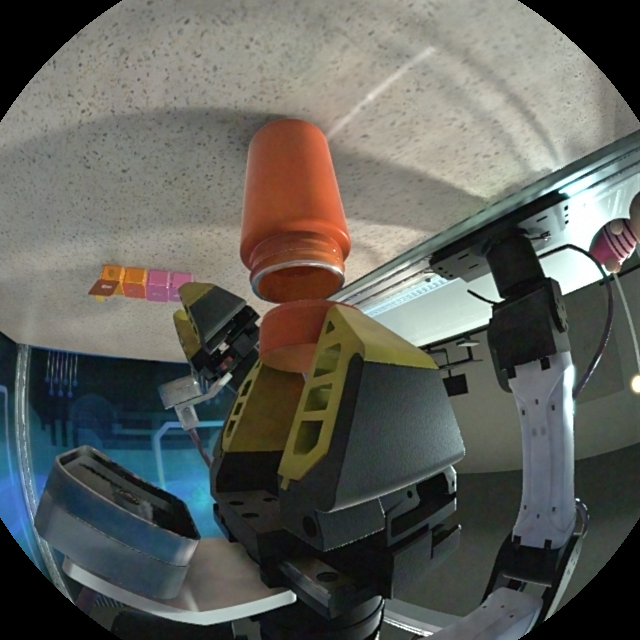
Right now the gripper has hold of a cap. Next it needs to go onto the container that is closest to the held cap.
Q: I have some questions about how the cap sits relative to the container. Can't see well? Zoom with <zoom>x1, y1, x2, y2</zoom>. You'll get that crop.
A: <zoom>200, 210, 390, 400</zoom>
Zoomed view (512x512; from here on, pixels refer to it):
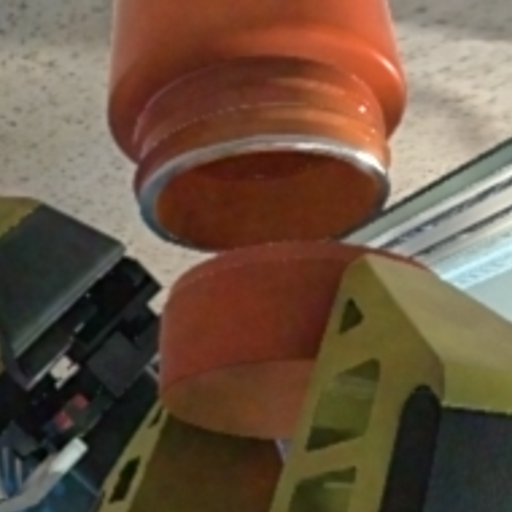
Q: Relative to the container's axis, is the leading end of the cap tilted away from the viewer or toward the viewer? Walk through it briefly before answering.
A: If it were straight, the cap would be seen about 73° from end-on
It's seen about 67° from end-on
Its tail end leans 73 - 67 = 6° toward the viewer, so its leading end points away from the viewer
Answer: Away
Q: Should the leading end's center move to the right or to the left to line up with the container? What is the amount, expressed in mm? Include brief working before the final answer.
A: Leading end at [308, 308], container at [265, 208]
Gap along the axis ≈ 12.7 mm
Pushed straight on, it lands at [301, 242]
Its miss has a component of 32.2 px to the right
Scale that way ≈ 5.8 px/mm
Offset = 32.2 / 5.8 = 5.6 mm
Answer: 5.6 mm left
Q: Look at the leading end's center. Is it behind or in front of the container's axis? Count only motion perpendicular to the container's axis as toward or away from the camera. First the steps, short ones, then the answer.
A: Leading end at [308, 308], container at [265, 208]
Gap along the axis ≈ 12.7 mm
Pushed straight on, it lands at [301, 242]
Its miss has a component of 36.7 px away from the viewer
Scale that way ≈ 2.38 px/mm
Offset = 36.7 / 2.38 = 15.4 mm
Answer: Behind
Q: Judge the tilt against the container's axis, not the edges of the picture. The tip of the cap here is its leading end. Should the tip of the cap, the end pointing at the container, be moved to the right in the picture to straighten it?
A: No
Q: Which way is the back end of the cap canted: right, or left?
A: It's canted left.
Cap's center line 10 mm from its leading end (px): [309, 362]
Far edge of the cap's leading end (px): [310, 355]
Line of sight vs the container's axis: 64°
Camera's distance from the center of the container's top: 11.4 cm
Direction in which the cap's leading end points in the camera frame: [-0.01, -0.91, 0.41]
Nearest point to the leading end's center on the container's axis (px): [272, 282]
